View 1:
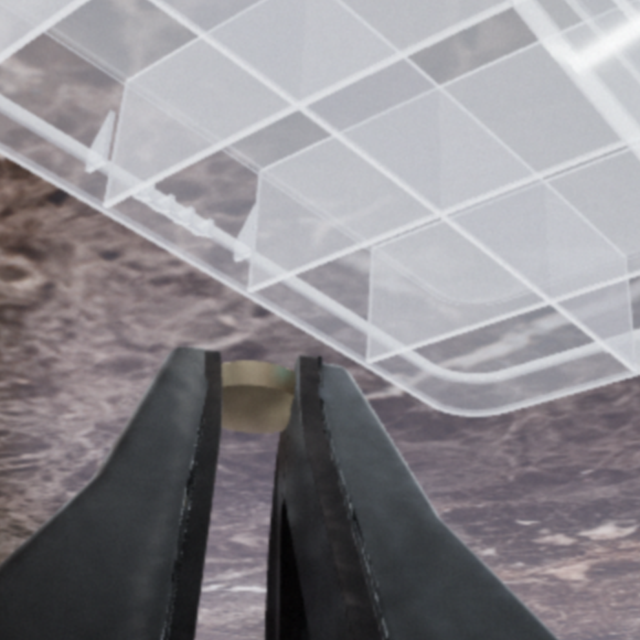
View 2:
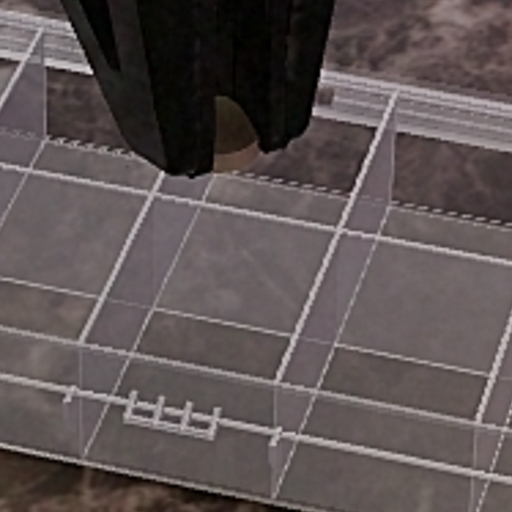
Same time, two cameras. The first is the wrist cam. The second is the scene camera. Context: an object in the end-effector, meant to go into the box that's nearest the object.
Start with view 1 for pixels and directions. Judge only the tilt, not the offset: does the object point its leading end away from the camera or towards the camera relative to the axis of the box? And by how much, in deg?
away, 1 degree
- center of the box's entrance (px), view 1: (270, 210)
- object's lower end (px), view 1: (254, 374)
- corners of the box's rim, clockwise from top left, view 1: (107, 208), (298, 110), (436, 214), (247, 290)
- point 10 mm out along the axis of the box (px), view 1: (264, 284)
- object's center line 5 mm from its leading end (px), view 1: (251, 416)
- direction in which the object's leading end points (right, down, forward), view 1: [0.06, -0.90, 0.43]
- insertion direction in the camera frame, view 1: [0.06, -0.91, 0.42]
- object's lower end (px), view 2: (212, 153)
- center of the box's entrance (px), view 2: (212, 286)
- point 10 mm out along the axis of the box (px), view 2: (213, 224)
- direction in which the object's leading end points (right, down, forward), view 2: [-0.02, 0.79, 0.61]
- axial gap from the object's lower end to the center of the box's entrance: 21.3 mm
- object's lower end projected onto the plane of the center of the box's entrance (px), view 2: (210, 287)
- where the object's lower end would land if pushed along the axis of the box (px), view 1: (267, 210)
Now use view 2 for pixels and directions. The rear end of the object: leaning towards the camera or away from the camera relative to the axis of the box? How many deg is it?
away, 1 degree
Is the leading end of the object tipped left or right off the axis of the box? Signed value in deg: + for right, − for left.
0
